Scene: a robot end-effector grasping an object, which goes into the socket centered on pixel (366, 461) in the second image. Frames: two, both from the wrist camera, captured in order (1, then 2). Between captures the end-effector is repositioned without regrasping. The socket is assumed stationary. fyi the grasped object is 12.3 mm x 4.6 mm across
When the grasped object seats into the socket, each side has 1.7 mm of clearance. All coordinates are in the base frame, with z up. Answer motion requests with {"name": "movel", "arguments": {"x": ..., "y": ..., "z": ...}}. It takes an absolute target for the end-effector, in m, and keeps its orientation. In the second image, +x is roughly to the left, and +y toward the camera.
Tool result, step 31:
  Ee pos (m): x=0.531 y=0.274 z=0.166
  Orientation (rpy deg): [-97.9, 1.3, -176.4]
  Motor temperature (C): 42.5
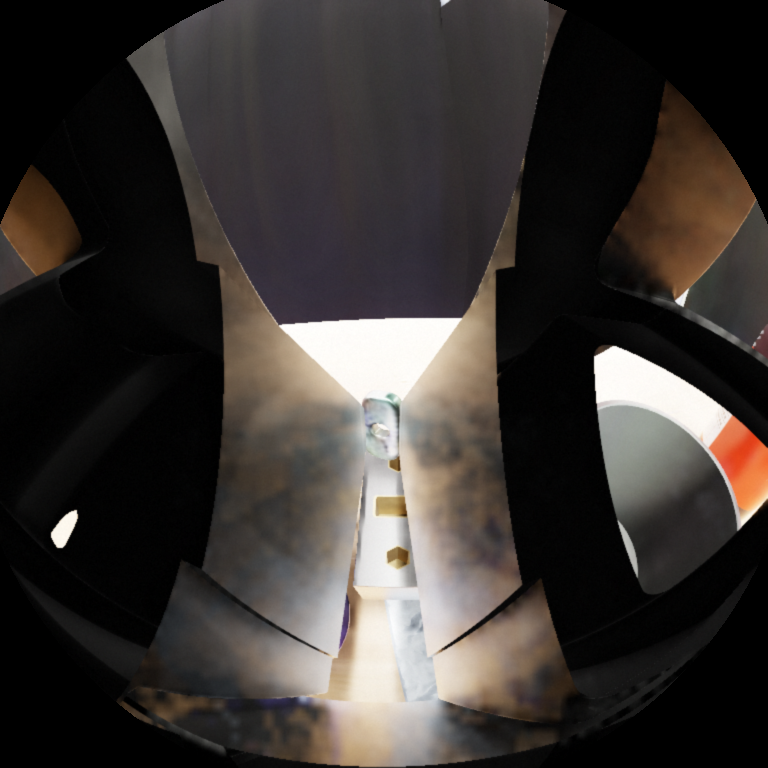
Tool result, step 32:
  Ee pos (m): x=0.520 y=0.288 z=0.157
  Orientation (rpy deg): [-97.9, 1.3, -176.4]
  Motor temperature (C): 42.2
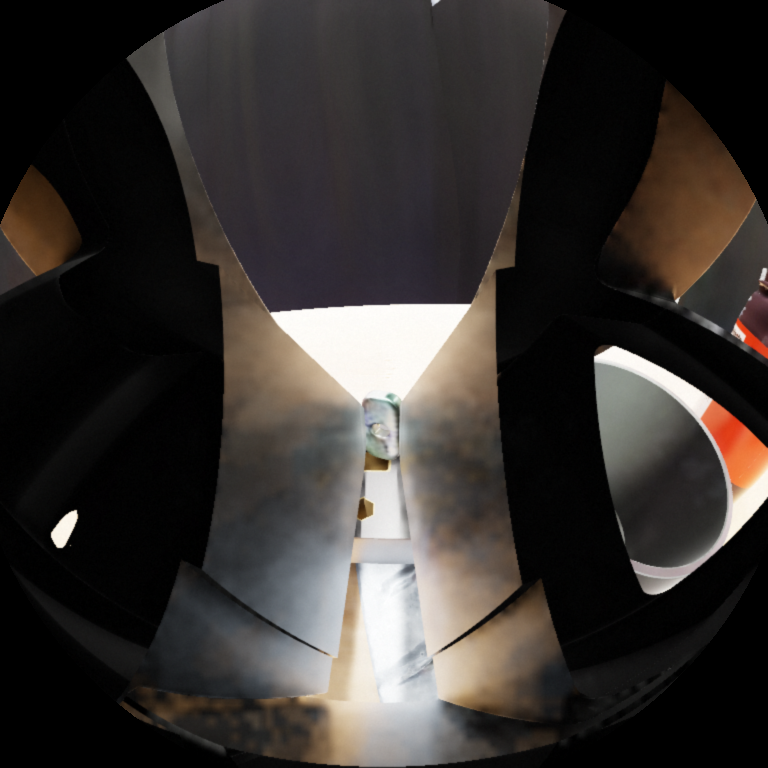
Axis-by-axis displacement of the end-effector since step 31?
x=-0.011 y=0.014 z=-0.009
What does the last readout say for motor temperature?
42.2 C
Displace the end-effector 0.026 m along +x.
{"name": "movel", "arguments": {"x": 0.546, "y": 0.288, "z": 0.157}}
